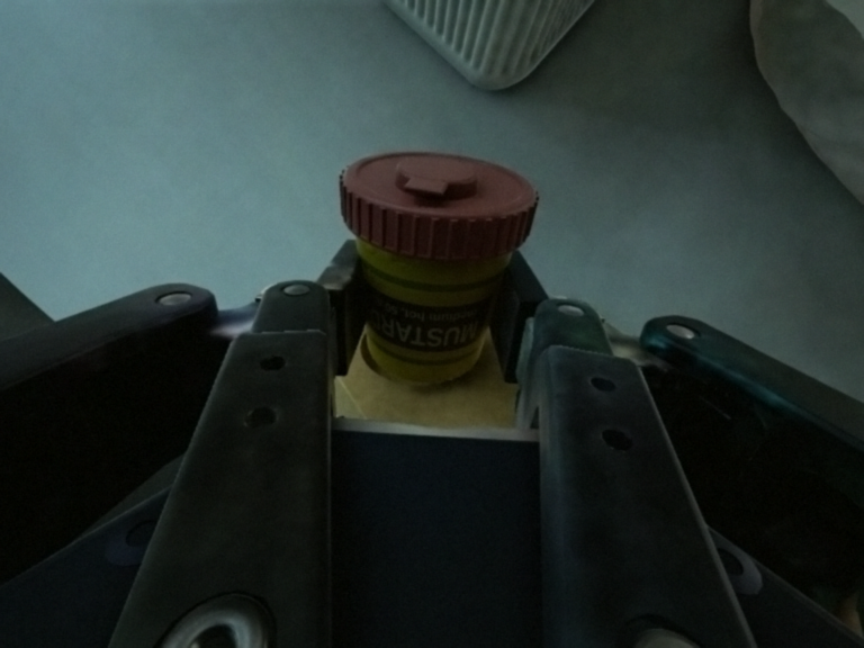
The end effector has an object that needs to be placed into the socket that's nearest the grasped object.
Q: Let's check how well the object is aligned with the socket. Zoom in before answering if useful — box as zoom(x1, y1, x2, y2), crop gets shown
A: zoom(250, 110, 680, 540)
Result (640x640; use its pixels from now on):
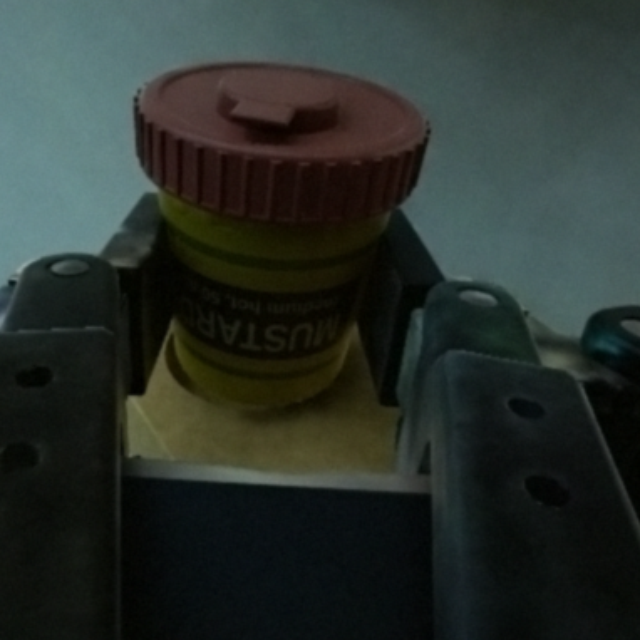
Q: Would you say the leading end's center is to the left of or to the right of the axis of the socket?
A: right
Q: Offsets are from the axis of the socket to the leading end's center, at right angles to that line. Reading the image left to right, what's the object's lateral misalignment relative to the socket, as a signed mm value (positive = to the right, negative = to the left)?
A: +2 mm
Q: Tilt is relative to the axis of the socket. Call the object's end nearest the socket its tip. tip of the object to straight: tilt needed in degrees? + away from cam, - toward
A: -3°
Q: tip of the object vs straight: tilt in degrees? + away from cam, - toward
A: +3°
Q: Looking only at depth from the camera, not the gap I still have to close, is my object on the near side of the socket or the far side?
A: It's on the near side.
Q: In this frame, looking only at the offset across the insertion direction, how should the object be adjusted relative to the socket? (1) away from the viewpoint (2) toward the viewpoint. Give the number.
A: 1
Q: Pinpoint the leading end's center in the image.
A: (260, 346)
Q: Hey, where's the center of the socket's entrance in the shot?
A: (250, 349)
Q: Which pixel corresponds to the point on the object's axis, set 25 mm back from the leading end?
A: (269, 251)
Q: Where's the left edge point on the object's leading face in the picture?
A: (176, 339)
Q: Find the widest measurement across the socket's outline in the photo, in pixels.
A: 170
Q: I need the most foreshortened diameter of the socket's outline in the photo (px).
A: 107
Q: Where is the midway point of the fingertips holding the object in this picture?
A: (269, 248)
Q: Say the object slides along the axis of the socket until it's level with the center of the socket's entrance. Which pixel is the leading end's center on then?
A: (258, 367)
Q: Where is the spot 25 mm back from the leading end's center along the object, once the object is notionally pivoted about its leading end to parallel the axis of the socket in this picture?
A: (266, 248)
